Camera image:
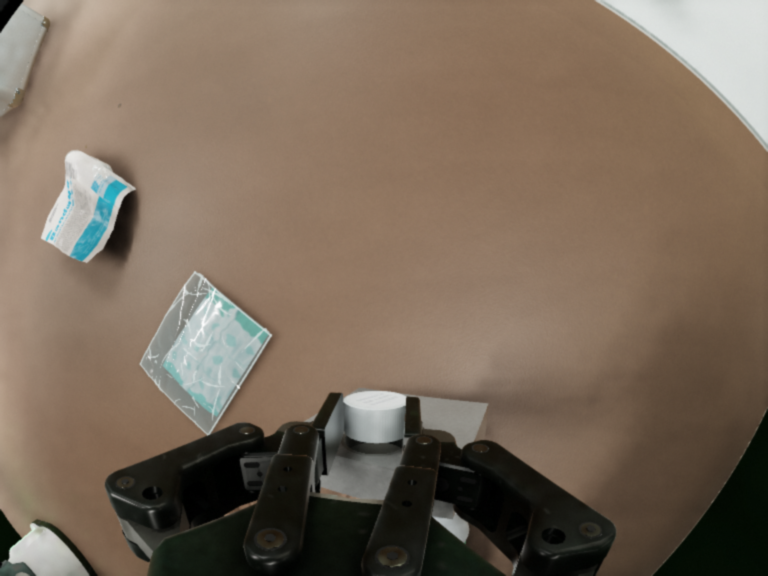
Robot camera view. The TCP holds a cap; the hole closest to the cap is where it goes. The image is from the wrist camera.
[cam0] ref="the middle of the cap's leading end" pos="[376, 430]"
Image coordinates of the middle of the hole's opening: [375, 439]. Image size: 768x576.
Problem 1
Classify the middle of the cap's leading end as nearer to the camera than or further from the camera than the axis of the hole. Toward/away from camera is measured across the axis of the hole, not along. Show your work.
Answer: Leading end at [376, 430], hole at [375, 439]
Gap along the axis ≈ 8.9 mm
Pushed straight in, it lands at [376, 447]
Its miss has a component of 7.9 px nearer to the camera
Scale that way ≈ 0.94 px/mm
Offset = 7.9 / 0.94 = 8.4 mm
Answer: nearer

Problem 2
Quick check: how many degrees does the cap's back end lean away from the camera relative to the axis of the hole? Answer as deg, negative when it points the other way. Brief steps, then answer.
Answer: If it were straight, the cap would be seen about 64° from end-on
It's seen about 69° from end-on
Its back end leans 69 - 64 = 5° further from the camera, so its leading end points nearer to the camera
Answer: +5

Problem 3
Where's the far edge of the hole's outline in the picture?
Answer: [375, 426]

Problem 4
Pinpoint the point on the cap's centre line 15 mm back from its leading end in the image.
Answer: [376, 400]

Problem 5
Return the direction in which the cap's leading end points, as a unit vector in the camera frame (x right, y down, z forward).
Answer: [0.00, 1.00, -0.03]

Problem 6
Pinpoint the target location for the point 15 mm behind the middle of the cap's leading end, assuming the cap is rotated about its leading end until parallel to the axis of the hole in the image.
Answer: [376, 401]
